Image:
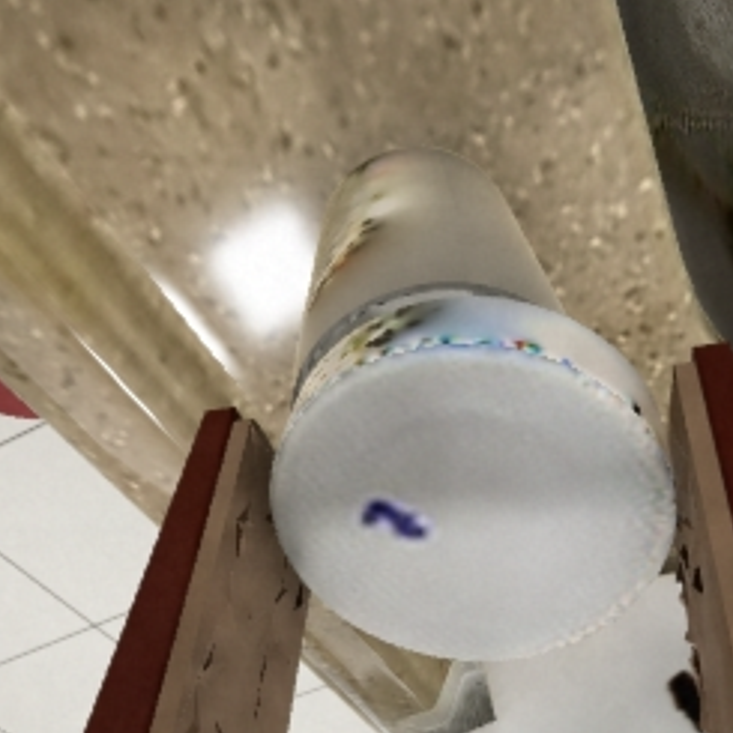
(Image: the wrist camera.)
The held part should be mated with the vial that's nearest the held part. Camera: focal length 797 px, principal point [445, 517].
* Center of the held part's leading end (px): [474, 473]
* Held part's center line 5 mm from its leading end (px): [472, 500]
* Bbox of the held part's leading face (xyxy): [288, 294, 667, 606]
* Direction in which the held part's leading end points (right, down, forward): [0.08, -0.62, 0.78]
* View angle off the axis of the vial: 37.8 degrees
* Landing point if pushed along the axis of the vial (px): [460, 397]
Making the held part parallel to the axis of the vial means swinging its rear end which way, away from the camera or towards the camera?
Away
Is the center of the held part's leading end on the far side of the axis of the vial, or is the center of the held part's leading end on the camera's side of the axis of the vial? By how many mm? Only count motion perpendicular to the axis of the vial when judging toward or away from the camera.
Camera's side, 3.2 mm
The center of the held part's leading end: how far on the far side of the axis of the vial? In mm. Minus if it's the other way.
-3.2
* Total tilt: 11.5 degrees
